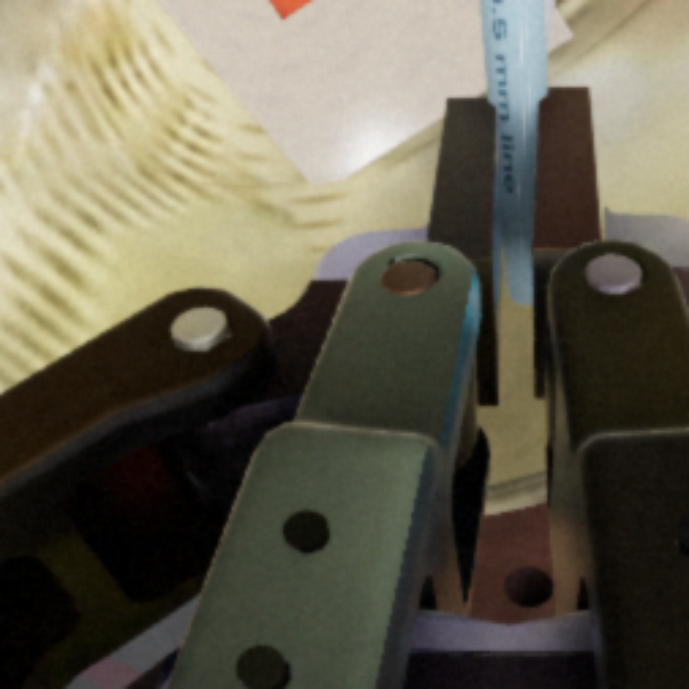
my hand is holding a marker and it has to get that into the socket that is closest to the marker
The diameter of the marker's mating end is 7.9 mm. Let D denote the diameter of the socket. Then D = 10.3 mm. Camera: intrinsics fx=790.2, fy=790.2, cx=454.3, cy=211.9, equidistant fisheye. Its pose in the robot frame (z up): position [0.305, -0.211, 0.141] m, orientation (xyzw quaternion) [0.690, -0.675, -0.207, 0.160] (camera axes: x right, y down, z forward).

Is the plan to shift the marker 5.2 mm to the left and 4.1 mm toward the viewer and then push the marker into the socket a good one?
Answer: No. That move goes the wrong way. Tilt the marker's rear end 5° to the right and 4° toward the viewer, pivoting on its leading end. Shift the marker 5.2 mm to the right and 4.1 mm toward the viewer. Then guide it straight in.

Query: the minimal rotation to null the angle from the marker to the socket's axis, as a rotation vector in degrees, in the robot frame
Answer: [0, -4, -5]

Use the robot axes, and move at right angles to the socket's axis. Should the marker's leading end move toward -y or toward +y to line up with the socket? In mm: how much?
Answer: -y, 4.9 mm

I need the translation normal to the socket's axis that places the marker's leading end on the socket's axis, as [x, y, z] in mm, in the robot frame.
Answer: [0.0, -4.9, 4.5]

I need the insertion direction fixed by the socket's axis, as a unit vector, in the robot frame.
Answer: [-1.00, 0.00, 0.00]
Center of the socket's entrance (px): [528, 586]
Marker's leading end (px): [526, 298]
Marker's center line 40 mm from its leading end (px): [515, 39]
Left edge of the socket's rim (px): [504, 584]
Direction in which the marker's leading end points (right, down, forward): [0.07, 0.90, 0.44]
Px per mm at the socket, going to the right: 4.8
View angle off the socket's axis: 33°
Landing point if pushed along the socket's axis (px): [505, 568]
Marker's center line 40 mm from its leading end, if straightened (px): [541, 44]
